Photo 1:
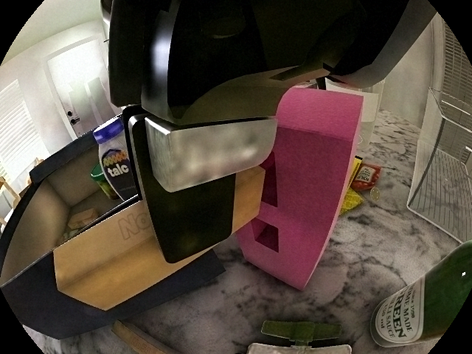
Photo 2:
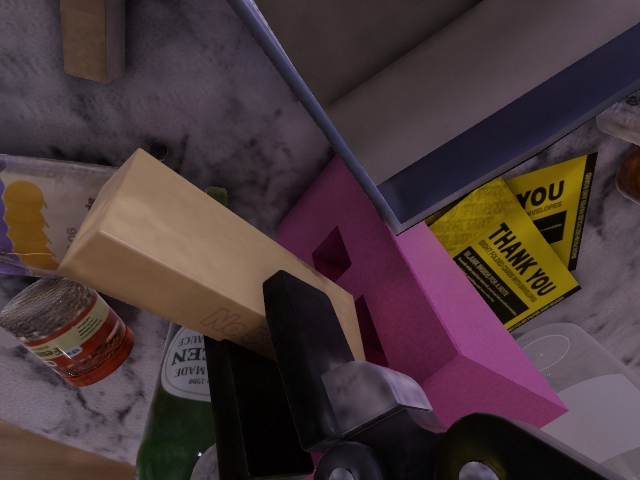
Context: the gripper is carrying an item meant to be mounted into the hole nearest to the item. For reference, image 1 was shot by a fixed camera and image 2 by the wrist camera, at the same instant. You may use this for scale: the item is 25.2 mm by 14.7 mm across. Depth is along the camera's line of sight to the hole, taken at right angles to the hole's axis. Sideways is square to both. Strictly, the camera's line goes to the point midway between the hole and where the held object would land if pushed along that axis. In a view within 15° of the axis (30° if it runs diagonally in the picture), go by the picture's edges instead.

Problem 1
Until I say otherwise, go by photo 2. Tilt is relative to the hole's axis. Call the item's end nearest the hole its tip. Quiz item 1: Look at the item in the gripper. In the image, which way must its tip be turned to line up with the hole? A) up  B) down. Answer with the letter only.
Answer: A
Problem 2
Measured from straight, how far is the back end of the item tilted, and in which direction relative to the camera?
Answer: 11°, toward the camera
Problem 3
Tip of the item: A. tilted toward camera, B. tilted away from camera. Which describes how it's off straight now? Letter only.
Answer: B
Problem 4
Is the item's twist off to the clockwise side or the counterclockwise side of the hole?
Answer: clockwise
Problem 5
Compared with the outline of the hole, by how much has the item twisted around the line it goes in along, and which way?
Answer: Clockwise, 10°.
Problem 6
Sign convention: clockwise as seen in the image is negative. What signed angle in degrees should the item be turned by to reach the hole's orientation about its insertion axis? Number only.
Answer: 10
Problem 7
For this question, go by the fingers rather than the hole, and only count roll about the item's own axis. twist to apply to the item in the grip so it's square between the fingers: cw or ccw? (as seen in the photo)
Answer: ccw
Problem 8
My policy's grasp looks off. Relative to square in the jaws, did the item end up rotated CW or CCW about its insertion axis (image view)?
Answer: CW
